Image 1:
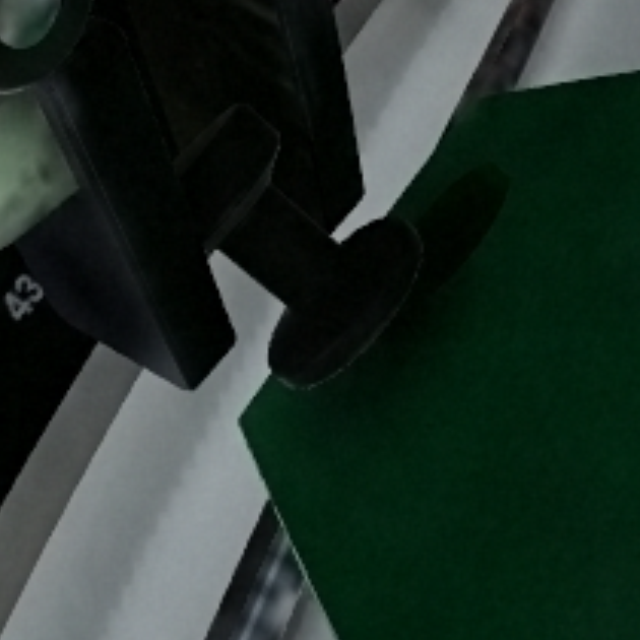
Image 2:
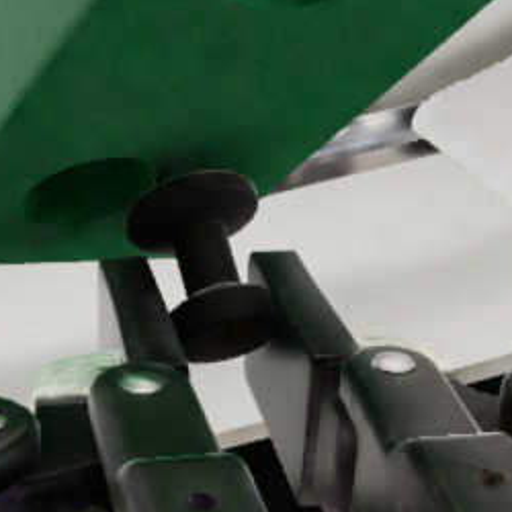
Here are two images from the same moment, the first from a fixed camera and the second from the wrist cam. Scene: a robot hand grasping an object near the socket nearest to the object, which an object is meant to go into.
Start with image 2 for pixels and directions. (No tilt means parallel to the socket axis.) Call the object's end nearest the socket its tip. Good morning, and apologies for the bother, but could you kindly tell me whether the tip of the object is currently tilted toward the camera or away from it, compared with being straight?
Away

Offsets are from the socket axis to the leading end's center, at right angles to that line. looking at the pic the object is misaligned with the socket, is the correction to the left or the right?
to the left
